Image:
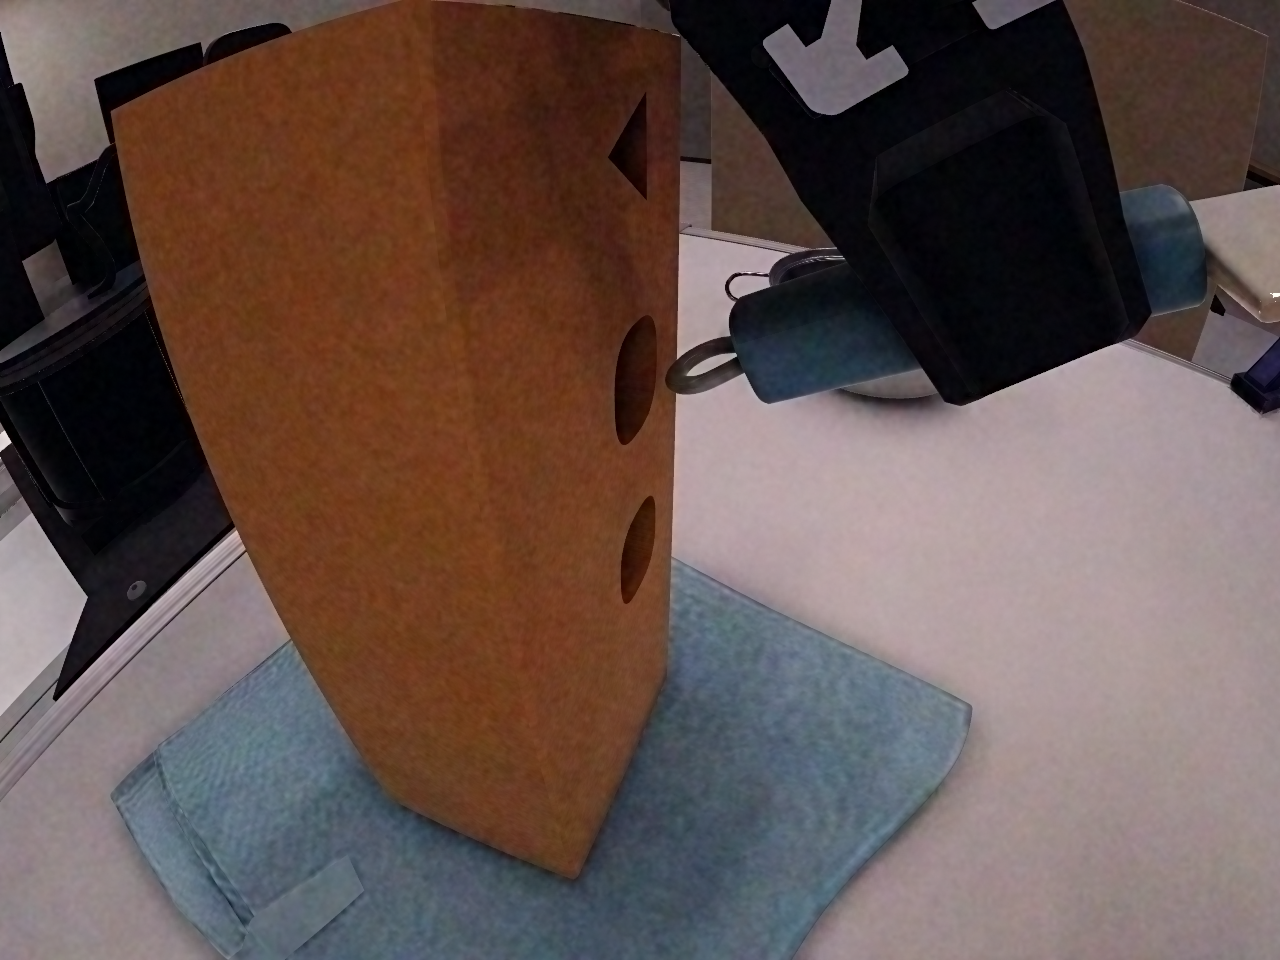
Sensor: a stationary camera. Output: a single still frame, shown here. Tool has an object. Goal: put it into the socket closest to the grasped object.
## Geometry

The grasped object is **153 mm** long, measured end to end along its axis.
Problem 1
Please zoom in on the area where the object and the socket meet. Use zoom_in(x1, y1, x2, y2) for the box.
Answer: zoom_in(570, 240, 890, 560)
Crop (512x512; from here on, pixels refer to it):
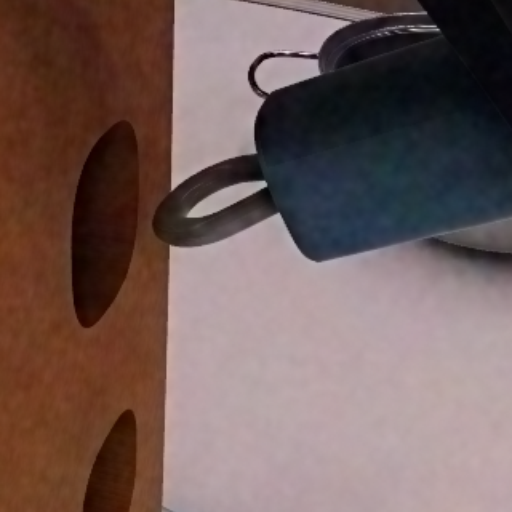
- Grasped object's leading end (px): (157, 216)
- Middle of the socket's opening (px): (107, 223)
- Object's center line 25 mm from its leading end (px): (433, 140)
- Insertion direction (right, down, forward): [-0.94, -0.19, 0.28]
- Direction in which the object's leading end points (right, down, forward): [-0.83, 0.17, 0.52]
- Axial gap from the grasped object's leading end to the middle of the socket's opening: 2.2 mm
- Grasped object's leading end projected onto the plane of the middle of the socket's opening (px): (132, 212)
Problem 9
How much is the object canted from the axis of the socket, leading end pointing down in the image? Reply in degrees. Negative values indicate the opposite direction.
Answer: +22.2
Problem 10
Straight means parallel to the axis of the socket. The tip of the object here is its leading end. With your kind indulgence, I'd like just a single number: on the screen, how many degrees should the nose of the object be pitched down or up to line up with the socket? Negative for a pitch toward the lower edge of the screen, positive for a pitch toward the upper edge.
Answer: +22.2°
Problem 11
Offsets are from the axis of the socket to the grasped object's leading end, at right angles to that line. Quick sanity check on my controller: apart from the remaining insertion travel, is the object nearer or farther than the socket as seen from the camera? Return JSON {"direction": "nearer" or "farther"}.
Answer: {"direction": "farther"}
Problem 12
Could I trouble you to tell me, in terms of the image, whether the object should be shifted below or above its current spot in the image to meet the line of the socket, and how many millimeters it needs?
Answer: Below, 1.2 mm
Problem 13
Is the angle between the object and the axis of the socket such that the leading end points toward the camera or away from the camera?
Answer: Away
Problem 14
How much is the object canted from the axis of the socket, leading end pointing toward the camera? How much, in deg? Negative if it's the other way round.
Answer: -13.9
